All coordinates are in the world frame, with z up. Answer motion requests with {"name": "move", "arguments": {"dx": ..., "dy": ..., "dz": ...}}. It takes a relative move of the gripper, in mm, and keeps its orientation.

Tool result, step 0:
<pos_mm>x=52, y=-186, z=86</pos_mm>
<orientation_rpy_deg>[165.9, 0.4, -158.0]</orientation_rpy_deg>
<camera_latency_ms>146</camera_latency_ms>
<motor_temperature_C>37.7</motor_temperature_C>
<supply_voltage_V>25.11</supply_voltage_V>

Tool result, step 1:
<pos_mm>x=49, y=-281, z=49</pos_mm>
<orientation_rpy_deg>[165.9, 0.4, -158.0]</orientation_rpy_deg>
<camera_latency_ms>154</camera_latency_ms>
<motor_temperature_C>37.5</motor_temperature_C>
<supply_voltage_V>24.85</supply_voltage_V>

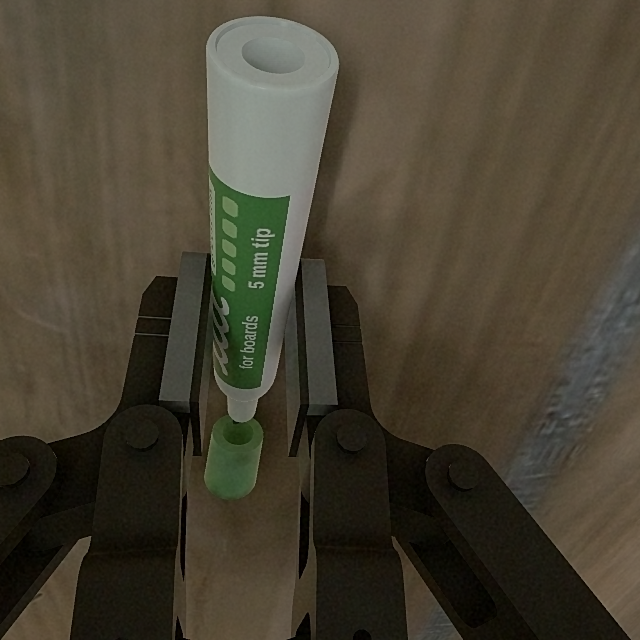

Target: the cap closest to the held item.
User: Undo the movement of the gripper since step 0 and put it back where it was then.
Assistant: {"name": "move", "arguments": {"dx": 3, "dy": 95, "dz": 37}}
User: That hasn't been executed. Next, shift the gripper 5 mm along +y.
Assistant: {"name": "move", "arguments": {"dx": 0, "dy": 5, "dz": 0}}
